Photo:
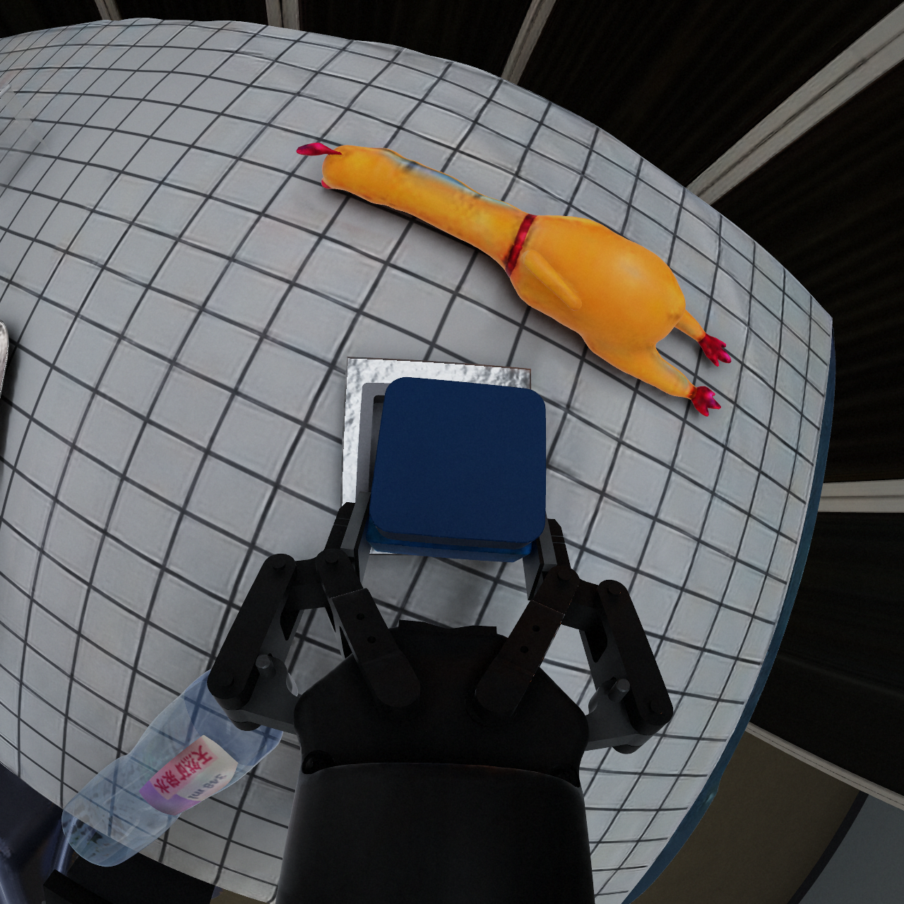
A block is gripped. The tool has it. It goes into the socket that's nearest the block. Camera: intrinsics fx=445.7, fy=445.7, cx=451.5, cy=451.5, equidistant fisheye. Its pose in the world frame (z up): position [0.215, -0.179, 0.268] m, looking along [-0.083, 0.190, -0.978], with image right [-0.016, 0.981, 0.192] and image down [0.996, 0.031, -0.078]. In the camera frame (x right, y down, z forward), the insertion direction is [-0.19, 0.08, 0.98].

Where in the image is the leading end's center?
[453, 490]
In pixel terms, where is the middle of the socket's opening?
[435, 461]
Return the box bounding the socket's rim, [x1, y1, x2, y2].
[367, 391, 499, 529]
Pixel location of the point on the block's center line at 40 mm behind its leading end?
[460, 463]
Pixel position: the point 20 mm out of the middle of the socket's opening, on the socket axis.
[441, 459]
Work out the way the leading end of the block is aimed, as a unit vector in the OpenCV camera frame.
[-0.06, 0.34, 0.94]
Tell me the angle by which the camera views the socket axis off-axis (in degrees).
9.5°
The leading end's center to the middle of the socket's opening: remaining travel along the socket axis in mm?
Hard to tell when looking along the axis: about 13 to 37 mm. A look from the side would settle it.
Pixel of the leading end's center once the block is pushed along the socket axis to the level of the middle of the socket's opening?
[445, 490]
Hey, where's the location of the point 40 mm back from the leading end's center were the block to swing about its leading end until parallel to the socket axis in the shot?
[473, 491]
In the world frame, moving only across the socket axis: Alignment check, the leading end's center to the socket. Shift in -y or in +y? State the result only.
-y
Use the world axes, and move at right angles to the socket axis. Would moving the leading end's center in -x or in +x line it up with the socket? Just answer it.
-x
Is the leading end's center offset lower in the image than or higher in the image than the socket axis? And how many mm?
lower, 15 mm
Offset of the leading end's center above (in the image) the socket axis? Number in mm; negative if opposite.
-15
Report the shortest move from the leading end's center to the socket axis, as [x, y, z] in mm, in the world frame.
[-14.6, -5.6, 0.0]
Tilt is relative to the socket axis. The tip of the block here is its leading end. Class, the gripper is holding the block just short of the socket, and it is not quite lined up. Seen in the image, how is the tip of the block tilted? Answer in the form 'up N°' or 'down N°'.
down 15.3°
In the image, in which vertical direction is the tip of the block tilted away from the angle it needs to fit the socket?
Down
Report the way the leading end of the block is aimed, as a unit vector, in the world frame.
[0.26, 0.13, -0.96]
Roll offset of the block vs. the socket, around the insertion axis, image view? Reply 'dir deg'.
cw 8.0
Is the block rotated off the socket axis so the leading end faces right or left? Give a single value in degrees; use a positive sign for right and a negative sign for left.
7.2
